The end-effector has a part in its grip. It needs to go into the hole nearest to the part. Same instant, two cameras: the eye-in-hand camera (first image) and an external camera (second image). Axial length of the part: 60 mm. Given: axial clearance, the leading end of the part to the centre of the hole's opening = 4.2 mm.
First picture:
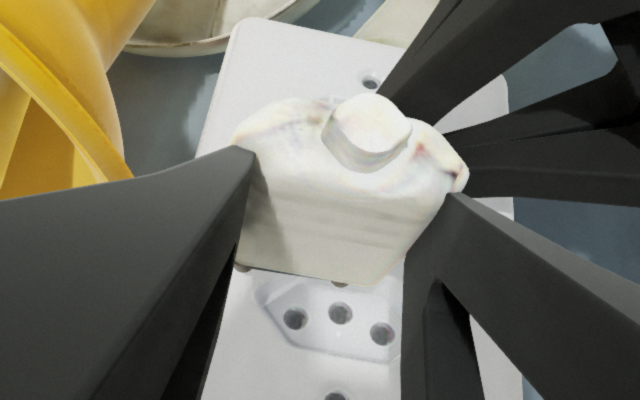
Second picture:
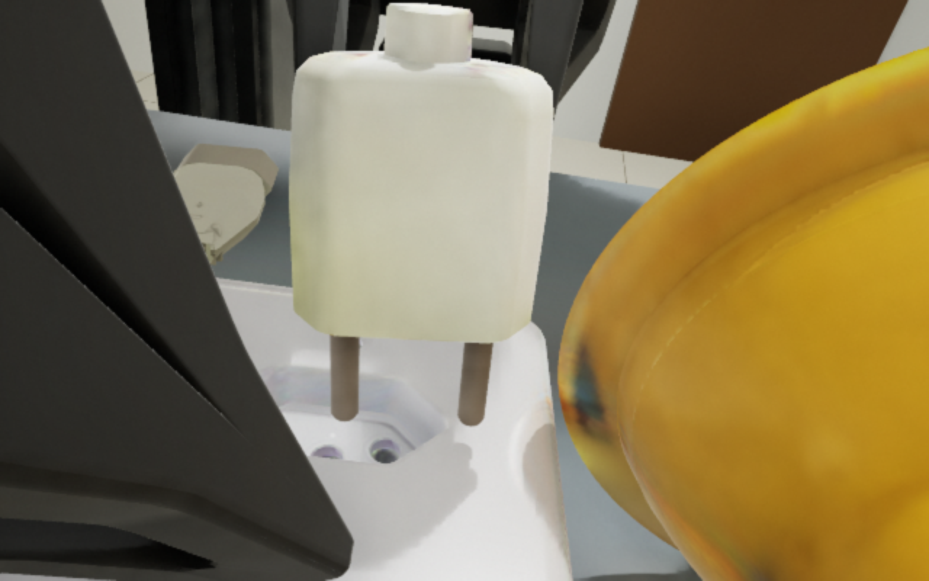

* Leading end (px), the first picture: [291, 271]
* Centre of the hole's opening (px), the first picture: [346, 310]
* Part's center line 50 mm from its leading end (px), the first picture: [352, 159]
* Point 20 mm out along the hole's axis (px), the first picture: [367, 267]
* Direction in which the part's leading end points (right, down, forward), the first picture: [-0.20, 0.40, 0.90]
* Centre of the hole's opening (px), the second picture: [332, 409]
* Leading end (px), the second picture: [407, 419]
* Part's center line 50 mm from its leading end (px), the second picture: [425, 96]
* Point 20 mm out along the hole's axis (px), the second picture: [335, 314]
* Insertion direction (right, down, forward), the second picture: [-0.14, 0.81, 0.57]
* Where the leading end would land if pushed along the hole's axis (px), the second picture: [405, 437]
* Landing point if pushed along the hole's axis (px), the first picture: [288, 280]
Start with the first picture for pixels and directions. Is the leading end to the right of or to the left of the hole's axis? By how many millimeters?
Left, 13.2 mm
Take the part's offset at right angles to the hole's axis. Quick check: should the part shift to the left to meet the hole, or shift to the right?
It should shift to the right.
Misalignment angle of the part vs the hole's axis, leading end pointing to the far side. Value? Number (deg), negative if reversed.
7
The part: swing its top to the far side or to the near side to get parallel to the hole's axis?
Far side
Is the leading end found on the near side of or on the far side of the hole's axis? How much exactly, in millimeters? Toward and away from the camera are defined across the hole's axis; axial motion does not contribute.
Far side, 1.4 mm
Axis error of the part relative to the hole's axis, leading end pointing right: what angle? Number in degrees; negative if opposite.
-5
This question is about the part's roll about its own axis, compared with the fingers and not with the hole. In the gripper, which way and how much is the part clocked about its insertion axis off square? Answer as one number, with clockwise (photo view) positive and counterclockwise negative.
-3°
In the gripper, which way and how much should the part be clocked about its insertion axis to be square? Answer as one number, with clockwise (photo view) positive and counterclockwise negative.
3°
